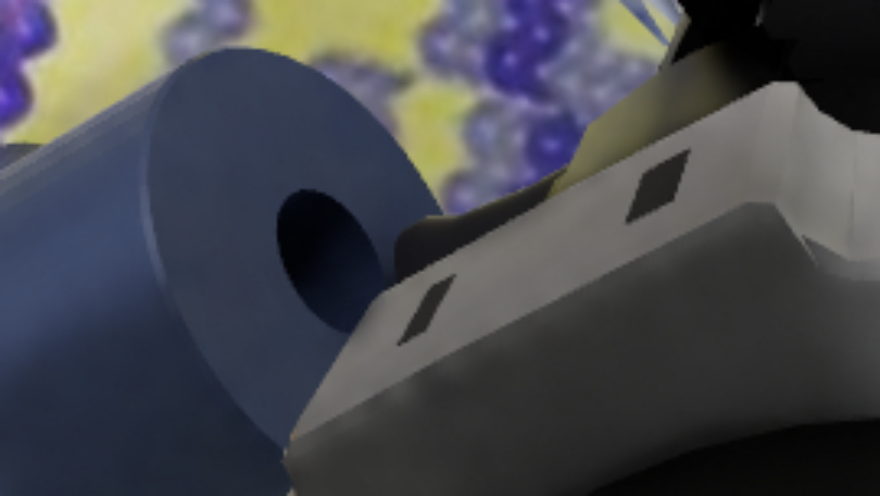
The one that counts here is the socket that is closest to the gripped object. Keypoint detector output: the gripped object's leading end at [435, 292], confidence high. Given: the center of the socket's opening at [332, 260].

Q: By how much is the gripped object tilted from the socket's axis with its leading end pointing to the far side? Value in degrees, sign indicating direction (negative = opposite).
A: -2.0
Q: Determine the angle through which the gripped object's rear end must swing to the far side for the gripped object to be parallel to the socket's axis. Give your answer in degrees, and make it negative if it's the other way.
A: -2.0
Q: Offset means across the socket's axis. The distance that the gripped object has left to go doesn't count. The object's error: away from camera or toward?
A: Away from the camera.
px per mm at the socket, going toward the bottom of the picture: 9.6
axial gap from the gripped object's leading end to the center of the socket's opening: 0.0030 m
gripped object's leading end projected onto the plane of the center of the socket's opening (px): [413, 304]
